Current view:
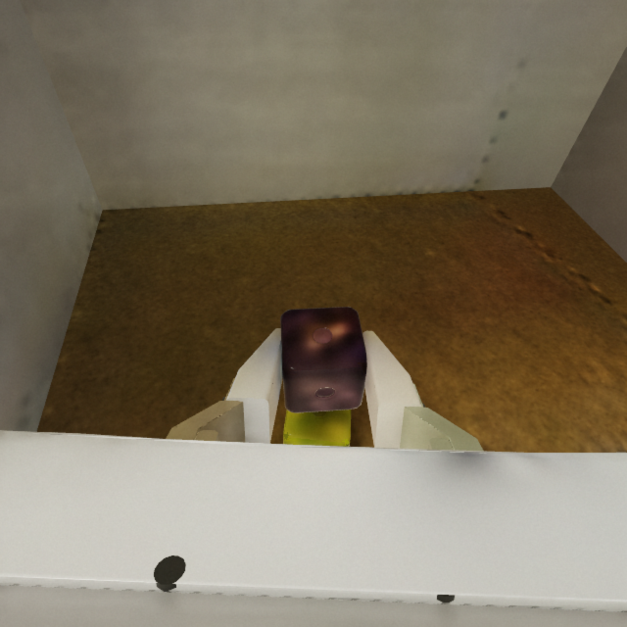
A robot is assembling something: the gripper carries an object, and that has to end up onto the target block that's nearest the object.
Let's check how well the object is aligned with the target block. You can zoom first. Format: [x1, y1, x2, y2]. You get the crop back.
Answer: [210, 290, 400, 480]
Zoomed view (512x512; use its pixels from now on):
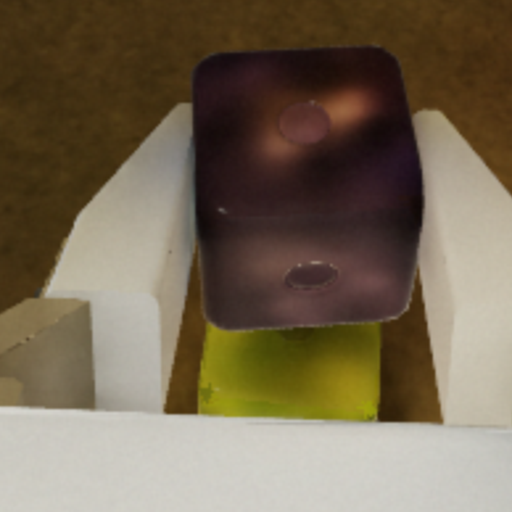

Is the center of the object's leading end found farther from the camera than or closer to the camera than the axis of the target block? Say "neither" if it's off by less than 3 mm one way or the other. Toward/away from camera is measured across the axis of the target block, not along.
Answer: neither

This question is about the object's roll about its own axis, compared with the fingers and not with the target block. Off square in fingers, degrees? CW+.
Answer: -7°

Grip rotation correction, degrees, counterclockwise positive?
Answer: -7°

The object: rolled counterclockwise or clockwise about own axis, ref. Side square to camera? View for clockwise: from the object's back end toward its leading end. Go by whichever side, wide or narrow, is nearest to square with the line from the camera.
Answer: counterclockwise

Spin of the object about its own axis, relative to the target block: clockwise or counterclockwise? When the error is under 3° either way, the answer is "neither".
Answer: counterclockwise
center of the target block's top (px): (293, 321)
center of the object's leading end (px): (298, 245)
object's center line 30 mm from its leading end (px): (303, 143)
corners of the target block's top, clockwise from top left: (220, 242), (378, 257), (373, 409), (199, 392)
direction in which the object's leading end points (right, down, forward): [-0.01, 0.67, 0.74]
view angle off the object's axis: 33°
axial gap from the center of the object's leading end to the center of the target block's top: 0.028 m
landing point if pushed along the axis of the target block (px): (291, 320)
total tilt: 1°
